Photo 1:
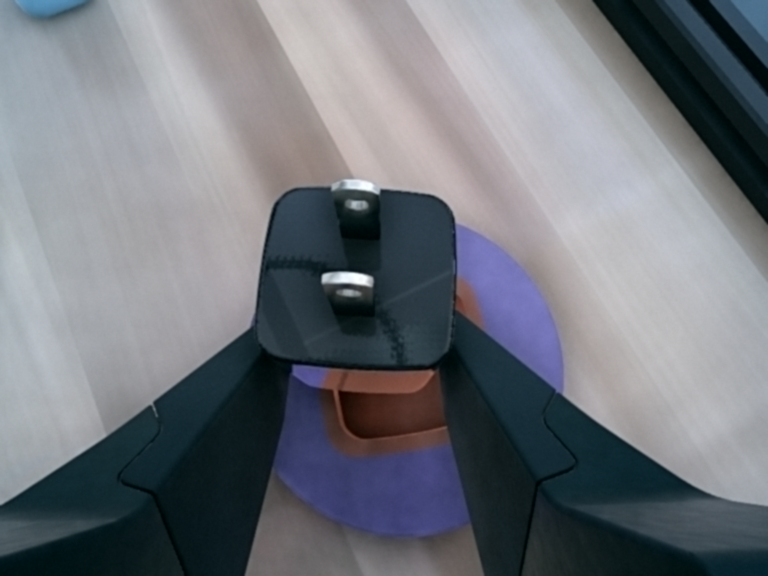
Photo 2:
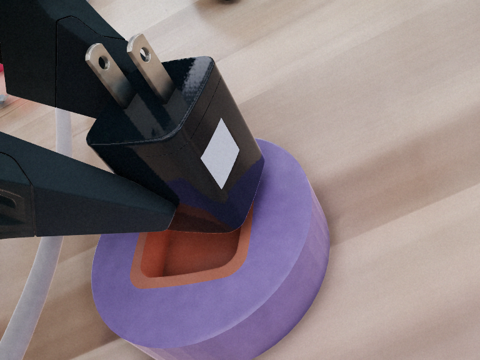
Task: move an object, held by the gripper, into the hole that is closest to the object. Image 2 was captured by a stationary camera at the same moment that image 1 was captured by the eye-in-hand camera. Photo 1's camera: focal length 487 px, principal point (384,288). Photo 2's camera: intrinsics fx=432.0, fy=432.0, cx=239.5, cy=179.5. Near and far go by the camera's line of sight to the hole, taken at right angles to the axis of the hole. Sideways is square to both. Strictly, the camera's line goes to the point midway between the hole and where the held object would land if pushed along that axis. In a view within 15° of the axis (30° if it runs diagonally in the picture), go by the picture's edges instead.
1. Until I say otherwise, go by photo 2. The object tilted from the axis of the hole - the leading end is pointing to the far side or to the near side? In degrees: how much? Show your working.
If it were straight, the object would be seen about 49° from end-on
It's seen about 48° from end-on
Its rear end leans 49 - 48 = 1° to the near side, so its leading end points to the far side
=> Far side, 1 degree
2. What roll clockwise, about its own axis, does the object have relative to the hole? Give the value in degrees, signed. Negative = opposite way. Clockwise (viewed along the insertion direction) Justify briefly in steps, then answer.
Across its leading end, its midline runs from (195,234) to (229,153)
Matched to the hole, that would run from (206,233) to (219,154)
So it's rolled about 13° clockwise
=> 13
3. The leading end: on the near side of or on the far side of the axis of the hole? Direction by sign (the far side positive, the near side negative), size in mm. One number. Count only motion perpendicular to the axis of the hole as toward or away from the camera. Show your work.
Leading end at (213,191), hole at (192,224)
Gap along the axis ≈ 4.9 mm
Pushed straight in, it lands at (220,200)
Its miss has a component of 1.2 px to the far side
Scale that way ≈ 2.17 px/mm
Offset = 1.2 / 2.17 = 0.6 mm
=> 0.6
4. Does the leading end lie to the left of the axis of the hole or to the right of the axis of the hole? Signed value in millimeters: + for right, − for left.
11.4
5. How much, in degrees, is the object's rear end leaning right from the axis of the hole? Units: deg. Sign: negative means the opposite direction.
1
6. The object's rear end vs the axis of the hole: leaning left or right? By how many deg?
Right, 1 degree
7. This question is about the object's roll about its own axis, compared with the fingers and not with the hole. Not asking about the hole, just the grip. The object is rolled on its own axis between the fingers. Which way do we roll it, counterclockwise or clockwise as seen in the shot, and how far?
Counterclockwise, 6°
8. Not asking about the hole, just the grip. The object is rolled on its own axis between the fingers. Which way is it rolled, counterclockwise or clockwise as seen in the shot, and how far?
Clockwise, 6°
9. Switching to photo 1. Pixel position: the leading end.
(366,325)
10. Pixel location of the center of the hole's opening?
(403,360)
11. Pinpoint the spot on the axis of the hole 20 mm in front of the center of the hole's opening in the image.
(407,347)
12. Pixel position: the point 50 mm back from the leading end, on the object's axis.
(353,243)
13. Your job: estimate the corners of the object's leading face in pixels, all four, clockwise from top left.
(306,259), (436,268), (431,397), (291,387)
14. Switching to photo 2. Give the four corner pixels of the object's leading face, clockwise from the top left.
(191,155), (271,151), (241,237), (154,231)
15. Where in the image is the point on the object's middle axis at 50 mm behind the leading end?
(122,59)
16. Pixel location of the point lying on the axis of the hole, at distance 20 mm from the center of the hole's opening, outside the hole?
(159,185)
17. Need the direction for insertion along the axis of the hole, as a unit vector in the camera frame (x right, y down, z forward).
[0.40, 0.62, 0.67]
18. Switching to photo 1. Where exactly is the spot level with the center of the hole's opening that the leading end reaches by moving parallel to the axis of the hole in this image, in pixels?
(367,329)
